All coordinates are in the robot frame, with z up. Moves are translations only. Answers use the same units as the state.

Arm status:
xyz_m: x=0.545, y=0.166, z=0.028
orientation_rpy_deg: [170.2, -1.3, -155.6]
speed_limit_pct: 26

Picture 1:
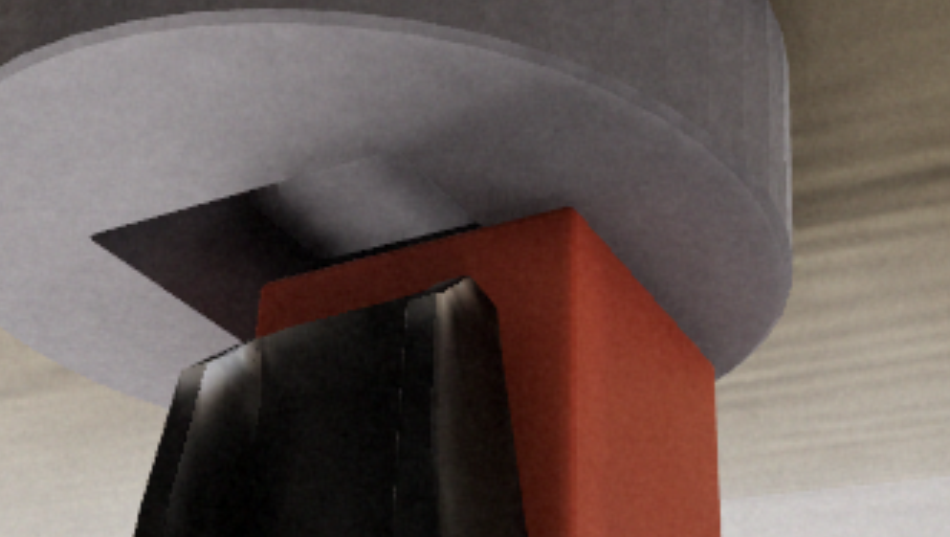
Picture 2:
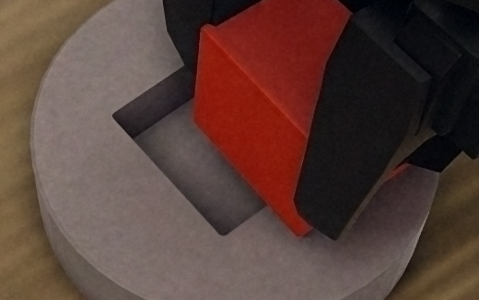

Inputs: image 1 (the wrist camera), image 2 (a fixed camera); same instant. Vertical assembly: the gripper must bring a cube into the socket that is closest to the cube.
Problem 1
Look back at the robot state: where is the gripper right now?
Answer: x=0.545, y=0.166, z=0.028

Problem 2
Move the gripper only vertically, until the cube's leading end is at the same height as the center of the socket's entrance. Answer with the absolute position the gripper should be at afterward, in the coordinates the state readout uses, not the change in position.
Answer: x=0.545, y=0.166, z=0.027

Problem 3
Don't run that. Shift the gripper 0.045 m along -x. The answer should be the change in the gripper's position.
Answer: x=-0.045, y=0.000, z=0.000
